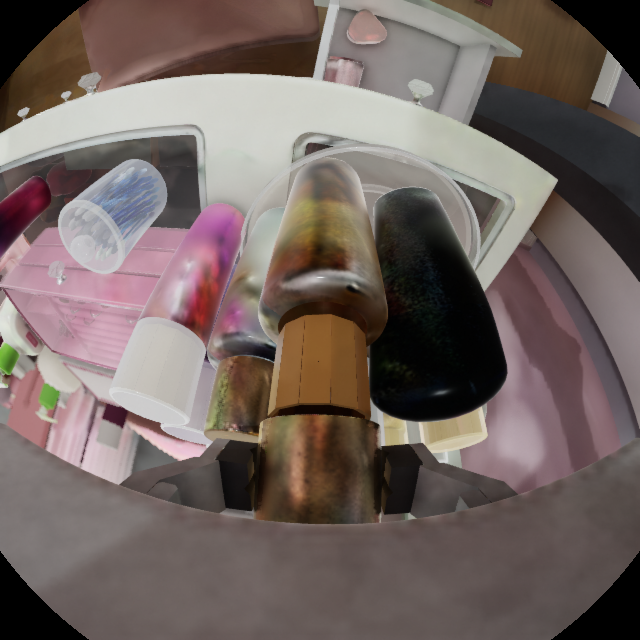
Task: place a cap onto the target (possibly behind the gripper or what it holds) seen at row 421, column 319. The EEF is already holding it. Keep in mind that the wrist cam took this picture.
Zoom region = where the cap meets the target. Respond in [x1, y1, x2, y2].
[240, 350, 440, 550]
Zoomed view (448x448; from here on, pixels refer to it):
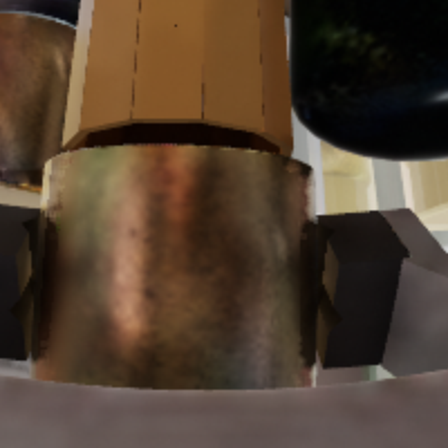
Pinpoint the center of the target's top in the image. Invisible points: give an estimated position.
[178, 160]
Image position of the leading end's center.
[180, 177]
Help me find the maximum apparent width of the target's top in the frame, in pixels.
230
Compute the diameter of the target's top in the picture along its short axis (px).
70
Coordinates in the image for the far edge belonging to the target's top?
[178, 190]
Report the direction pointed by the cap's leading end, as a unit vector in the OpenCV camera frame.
[0.03, -0.82, 0.57]
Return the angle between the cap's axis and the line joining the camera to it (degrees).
78
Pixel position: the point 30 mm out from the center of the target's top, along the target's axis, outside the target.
[174, 362]
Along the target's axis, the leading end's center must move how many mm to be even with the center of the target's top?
2.1 mm
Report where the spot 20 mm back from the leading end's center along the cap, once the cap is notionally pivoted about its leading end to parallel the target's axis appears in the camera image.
[177, 308]
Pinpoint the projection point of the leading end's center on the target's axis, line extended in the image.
[178, 174]
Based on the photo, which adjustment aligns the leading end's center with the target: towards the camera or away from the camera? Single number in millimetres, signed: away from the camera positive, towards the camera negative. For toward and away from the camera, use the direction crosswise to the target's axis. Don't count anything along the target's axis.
-1.5
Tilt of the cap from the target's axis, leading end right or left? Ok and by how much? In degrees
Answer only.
0°
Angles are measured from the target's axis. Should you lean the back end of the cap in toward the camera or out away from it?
toward
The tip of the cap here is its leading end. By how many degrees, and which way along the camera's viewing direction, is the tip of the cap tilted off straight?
5° toward the camera
